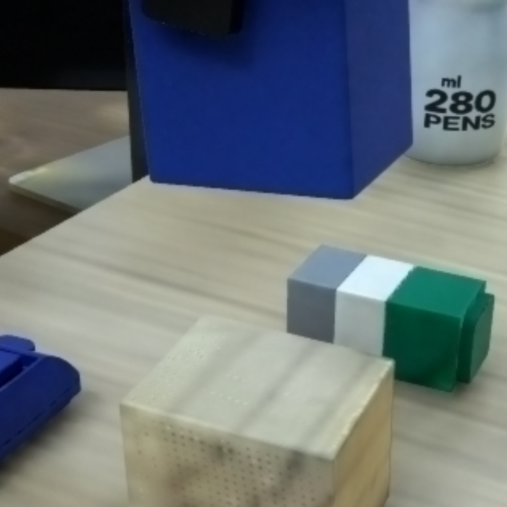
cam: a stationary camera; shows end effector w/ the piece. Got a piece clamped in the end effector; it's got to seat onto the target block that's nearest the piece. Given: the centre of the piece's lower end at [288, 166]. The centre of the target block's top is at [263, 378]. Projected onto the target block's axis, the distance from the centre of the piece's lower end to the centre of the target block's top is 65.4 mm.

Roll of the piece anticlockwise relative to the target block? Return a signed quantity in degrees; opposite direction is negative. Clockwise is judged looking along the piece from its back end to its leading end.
0

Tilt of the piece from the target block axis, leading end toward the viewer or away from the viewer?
Toward

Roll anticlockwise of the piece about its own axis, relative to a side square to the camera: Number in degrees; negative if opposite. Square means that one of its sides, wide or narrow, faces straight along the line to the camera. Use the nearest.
-26

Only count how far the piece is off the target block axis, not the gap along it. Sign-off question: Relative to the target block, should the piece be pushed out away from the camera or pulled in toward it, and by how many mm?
Out away from the camera, 4 mm

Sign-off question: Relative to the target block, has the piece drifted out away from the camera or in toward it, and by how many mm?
In toward the camera, 4 mm

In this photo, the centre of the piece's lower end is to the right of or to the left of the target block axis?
Right

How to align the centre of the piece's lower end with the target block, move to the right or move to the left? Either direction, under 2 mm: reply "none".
Left

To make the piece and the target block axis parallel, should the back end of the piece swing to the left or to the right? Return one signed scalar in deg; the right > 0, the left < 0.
+5

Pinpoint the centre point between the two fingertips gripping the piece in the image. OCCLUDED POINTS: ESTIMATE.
[247, 20]

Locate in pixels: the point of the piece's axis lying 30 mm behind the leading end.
[280, 45]

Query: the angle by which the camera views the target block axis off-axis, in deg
58°

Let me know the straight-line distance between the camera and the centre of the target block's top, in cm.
33.8 cm

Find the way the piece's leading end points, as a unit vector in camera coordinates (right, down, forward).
[0.00, 0.92, 0.40]

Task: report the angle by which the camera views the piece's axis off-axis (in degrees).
74°

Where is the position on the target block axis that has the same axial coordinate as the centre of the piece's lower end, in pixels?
[265, 160]

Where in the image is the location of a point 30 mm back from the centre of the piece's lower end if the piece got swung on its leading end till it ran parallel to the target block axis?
[290, 49]

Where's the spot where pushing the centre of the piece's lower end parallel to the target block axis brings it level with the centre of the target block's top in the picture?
[284, 386]

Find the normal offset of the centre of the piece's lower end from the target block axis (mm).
7 mm
